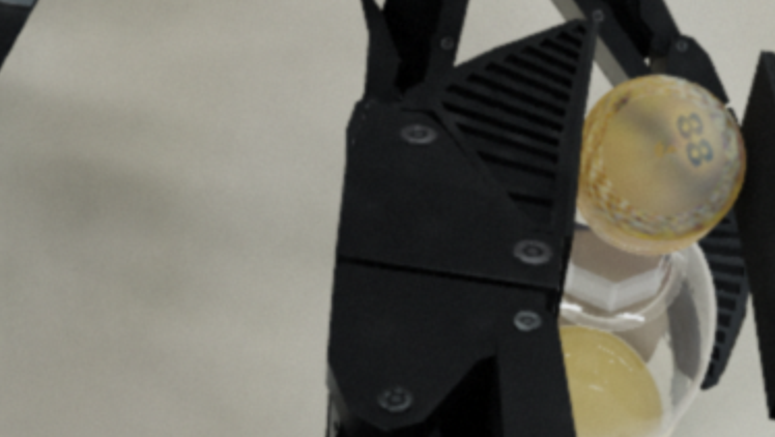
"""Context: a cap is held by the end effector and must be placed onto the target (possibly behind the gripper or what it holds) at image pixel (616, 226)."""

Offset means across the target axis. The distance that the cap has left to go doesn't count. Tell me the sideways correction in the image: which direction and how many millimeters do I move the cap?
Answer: Left, 4 mm
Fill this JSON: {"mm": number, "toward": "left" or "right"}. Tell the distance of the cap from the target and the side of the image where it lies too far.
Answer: {"mm": 4, "toward": "right"}
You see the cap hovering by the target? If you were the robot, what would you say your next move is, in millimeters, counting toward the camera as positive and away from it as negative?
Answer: +9 mm
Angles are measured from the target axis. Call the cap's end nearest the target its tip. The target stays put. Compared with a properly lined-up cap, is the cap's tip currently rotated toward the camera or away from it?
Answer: The tip is rotated 11° away from the camera.
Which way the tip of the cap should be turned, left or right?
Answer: It should be turned to the right.
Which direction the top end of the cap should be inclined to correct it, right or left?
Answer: It should be inclined to the left.
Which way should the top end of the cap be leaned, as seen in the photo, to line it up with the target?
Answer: Left
